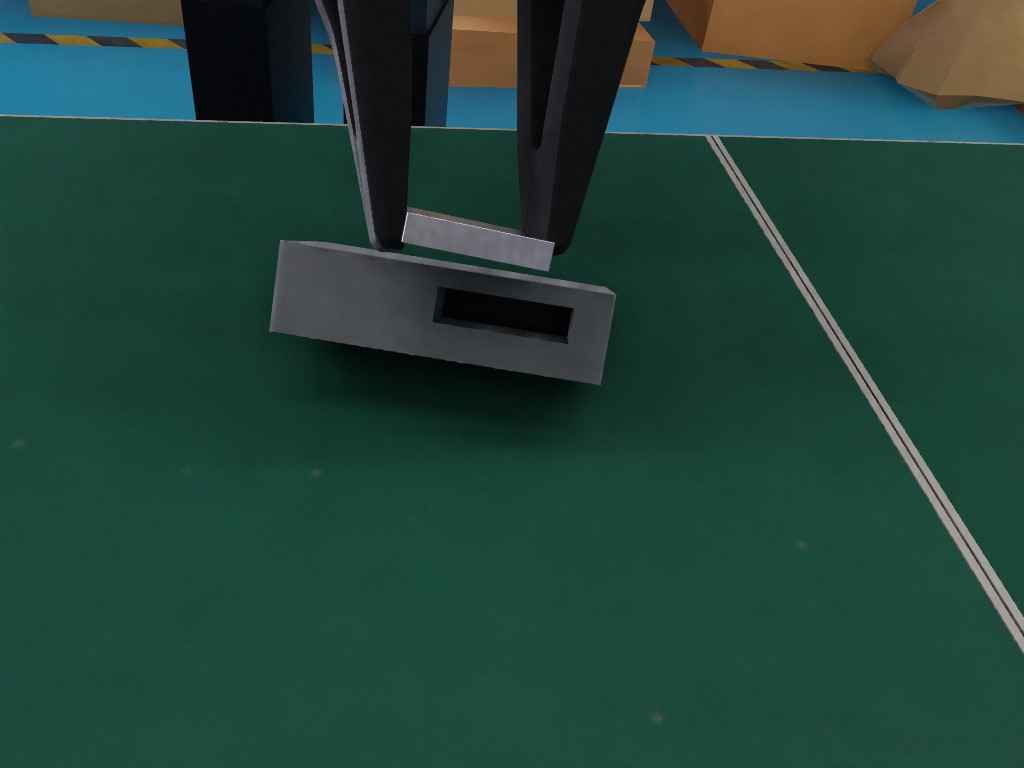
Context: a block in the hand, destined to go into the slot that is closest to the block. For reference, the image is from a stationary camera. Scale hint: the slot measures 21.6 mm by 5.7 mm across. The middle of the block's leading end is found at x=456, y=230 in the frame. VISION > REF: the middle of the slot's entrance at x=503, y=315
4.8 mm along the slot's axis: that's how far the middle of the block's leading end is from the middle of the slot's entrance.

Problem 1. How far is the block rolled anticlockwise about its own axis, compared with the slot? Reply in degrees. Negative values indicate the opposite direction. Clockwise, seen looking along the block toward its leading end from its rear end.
-3
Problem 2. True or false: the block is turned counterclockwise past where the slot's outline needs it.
False
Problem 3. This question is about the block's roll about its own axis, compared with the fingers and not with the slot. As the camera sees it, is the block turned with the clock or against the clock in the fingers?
with
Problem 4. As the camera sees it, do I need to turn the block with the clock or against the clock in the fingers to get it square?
against
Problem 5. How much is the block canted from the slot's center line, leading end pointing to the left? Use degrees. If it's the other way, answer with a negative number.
+14
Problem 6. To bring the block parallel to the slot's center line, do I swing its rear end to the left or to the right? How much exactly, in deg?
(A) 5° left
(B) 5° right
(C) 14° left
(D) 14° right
C
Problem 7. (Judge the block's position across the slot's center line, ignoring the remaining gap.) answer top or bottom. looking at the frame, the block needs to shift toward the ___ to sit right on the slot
bottom
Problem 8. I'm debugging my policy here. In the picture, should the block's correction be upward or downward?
Downward
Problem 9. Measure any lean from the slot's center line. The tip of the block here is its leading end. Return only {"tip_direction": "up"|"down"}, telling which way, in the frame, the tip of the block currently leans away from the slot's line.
{"tip_direction": "up"}
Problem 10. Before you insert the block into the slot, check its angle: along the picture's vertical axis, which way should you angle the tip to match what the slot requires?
Down
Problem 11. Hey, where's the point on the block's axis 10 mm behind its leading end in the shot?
x=467, y=236
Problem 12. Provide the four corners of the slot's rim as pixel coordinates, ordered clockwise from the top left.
x=437, y=286, x=574, y=308, x=568, y=344, x=432, y=322
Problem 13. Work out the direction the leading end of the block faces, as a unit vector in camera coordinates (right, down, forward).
[-0.21, -0.24, 0.95]
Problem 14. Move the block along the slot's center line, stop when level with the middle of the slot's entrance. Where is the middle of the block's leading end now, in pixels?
x=460, y=231
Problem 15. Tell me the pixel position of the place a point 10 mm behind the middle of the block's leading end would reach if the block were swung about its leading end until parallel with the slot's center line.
x=449, y=229
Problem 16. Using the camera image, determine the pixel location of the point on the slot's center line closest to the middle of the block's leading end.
x=501, y=317
